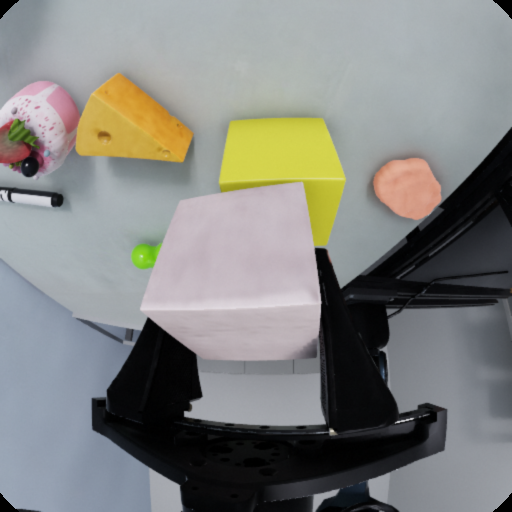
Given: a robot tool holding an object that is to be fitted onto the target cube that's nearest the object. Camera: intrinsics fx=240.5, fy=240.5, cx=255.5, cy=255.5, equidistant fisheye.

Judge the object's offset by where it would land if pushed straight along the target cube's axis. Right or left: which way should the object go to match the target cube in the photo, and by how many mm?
Right, 17 mm
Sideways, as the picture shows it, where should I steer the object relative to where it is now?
Further right
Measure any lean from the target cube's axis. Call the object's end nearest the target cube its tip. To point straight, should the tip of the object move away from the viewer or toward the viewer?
toward
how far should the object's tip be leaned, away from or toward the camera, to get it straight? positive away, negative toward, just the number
-10°
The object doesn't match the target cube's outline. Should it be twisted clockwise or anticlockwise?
clockwise
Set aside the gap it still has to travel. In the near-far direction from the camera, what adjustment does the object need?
Move it nearer the camera.
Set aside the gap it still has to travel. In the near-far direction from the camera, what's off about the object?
It's too far from the camera.
